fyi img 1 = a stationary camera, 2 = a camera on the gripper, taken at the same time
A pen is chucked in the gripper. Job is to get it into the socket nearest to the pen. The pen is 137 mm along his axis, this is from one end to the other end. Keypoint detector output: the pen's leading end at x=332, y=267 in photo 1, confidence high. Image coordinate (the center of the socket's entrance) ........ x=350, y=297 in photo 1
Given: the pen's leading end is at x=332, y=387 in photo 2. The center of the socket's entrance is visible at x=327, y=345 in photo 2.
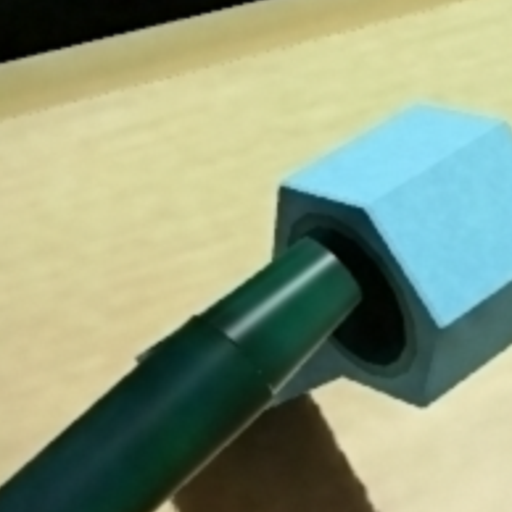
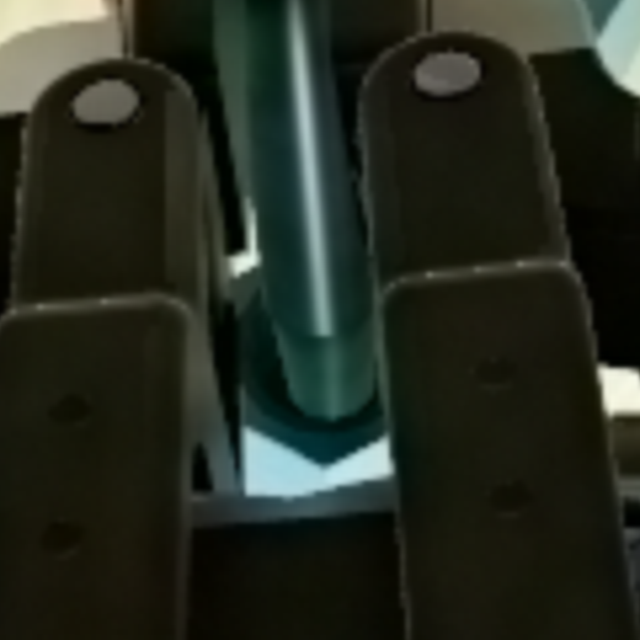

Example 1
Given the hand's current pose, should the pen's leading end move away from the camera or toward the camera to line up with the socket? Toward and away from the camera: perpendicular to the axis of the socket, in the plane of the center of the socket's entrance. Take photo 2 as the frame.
away
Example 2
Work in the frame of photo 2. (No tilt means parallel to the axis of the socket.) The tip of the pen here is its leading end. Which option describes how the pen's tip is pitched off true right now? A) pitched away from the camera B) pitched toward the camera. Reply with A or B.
B
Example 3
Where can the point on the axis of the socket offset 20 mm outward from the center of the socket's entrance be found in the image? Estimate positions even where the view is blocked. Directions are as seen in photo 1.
x=201, y=393
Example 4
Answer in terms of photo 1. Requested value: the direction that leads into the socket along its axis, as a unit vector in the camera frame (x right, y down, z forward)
[0.71, -0.47, 0.53]
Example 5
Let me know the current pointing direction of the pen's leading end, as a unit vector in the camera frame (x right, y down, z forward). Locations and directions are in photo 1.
[0.70, -0.65, 0.29]
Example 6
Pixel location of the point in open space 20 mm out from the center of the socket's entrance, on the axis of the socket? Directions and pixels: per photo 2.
x=317, y=256
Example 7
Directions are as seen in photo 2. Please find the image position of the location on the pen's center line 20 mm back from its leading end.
x=318, y=250
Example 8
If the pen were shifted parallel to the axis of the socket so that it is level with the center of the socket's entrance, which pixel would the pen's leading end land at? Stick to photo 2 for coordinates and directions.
x=333, y=397
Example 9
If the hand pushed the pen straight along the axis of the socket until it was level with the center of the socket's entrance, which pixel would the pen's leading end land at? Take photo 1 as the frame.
x=351, y=256
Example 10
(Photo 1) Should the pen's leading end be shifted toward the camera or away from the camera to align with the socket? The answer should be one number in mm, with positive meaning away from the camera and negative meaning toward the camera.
5.0
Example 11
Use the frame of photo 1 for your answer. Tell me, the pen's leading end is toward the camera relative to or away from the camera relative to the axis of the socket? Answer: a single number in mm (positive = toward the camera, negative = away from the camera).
5.0
